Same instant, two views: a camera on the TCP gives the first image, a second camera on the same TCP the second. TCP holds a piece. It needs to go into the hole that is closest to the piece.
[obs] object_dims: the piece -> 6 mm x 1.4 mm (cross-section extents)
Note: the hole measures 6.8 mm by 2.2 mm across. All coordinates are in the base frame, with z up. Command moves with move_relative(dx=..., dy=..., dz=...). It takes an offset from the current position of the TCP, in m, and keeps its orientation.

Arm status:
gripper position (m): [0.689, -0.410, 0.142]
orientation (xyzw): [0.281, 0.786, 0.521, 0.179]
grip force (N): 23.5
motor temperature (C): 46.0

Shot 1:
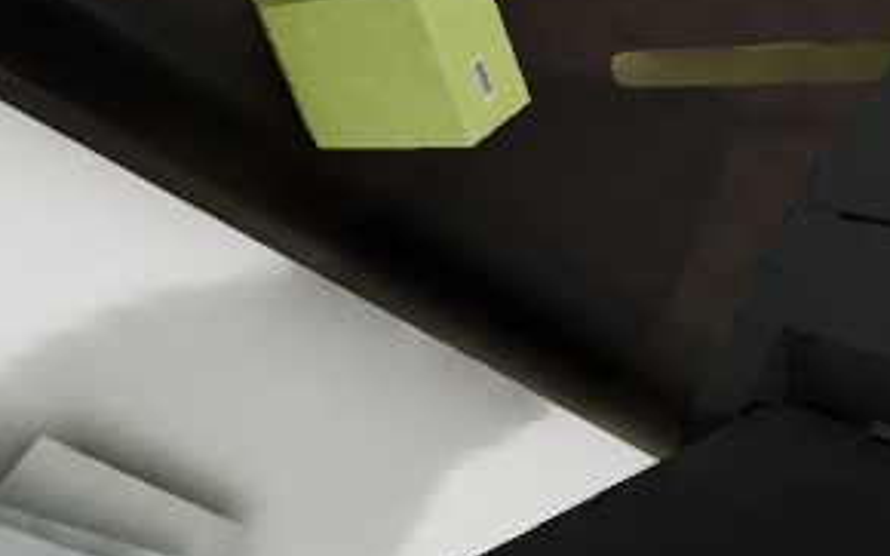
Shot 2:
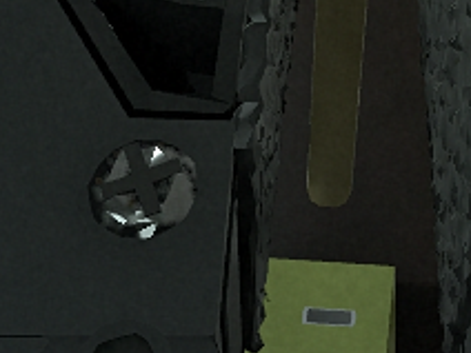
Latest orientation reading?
[0.281, 0.786, 0.521, 0.179]

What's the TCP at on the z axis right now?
0.142 m
